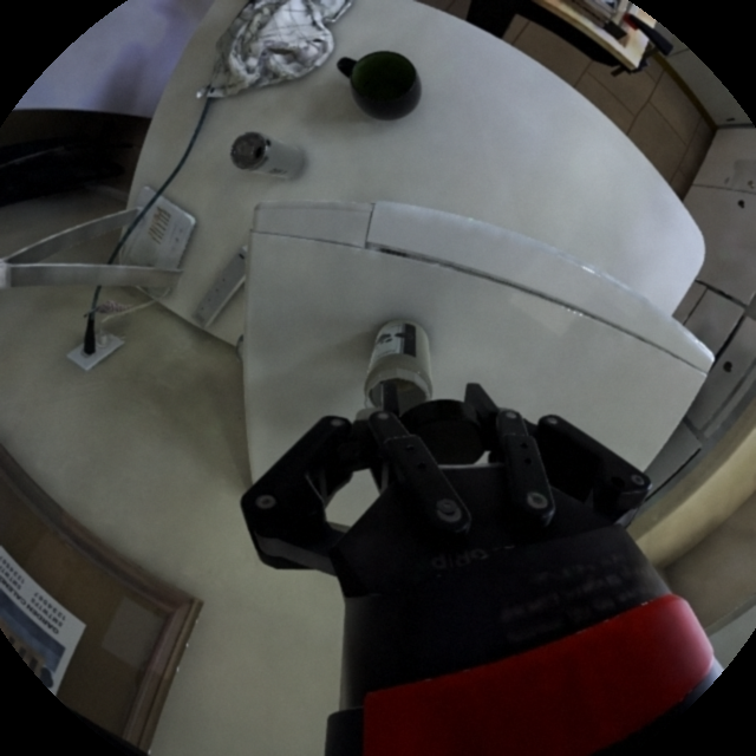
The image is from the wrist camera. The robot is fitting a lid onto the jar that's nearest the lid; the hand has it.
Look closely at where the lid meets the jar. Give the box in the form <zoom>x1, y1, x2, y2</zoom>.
<zoom>340, 290, 560, 510</zoom>
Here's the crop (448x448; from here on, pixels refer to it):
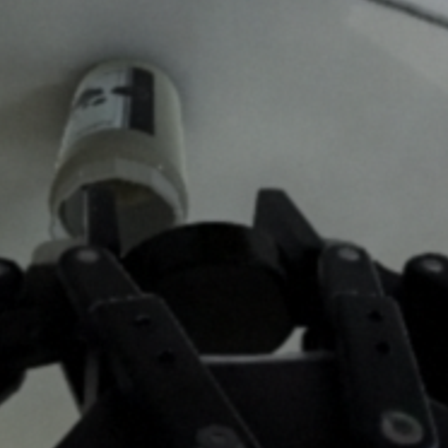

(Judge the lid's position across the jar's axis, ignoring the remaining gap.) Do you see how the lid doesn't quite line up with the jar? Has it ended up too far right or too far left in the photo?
It's ended up too far right.

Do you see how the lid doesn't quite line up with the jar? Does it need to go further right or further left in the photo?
It needs to go further left.

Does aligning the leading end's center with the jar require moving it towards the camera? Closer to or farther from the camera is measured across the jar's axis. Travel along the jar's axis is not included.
No

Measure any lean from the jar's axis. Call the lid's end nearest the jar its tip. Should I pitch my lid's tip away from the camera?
Yes.

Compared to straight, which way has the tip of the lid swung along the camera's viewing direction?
Toward the camera

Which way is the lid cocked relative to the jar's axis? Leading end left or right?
Left

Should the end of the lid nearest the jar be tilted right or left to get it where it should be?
right
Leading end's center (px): [199, 289]
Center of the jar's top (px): [115, 232]
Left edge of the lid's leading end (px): [106, 295]
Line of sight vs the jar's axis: 35°
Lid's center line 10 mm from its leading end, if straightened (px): [202, 317]
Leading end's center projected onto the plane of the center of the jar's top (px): [193, 215]
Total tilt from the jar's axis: 10°
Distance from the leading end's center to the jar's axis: 22.6 mm
